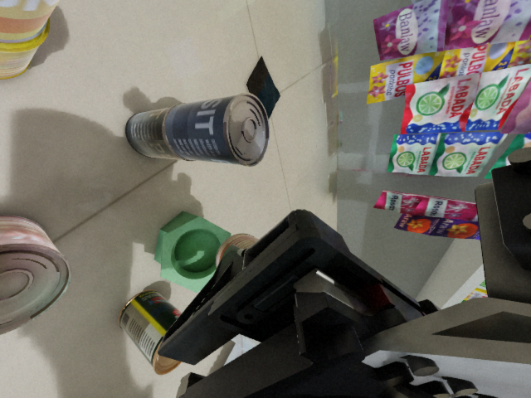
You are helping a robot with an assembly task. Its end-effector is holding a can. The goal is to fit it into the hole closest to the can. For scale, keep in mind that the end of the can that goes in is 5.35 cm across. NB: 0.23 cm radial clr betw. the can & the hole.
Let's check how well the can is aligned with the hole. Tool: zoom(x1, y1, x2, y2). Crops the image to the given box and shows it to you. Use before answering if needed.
zoom(140, 150, 330, 340)
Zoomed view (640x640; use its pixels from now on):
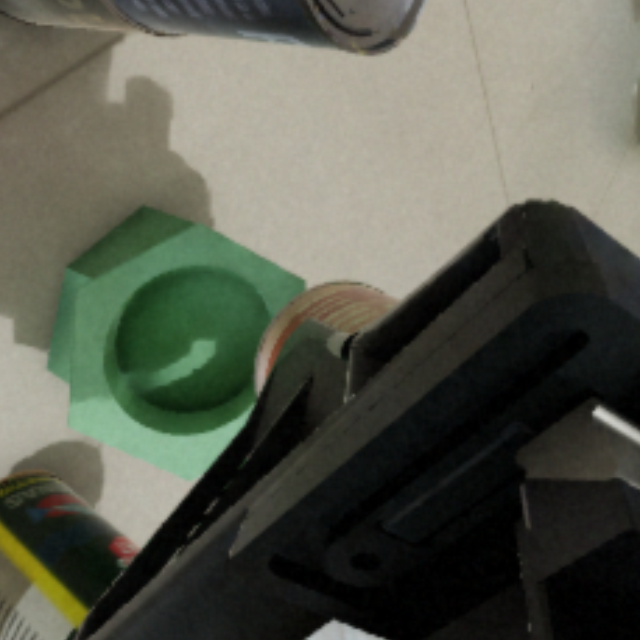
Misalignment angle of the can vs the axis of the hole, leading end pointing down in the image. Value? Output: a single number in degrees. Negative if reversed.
-4
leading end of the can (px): (338, 364)
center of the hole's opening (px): (195, 348)
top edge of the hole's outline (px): (198, 265)
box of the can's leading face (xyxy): [254, 280, 414, 449]
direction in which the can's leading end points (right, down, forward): [-0.41, 0.05, 0.91]
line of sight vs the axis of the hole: 9°
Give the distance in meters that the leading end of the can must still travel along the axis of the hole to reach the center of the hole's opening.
Unclear from nearly end-on: about 0.027 to 0.052 m. A look from the side would help.
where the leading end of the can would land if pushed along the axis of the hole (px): (319, 346)
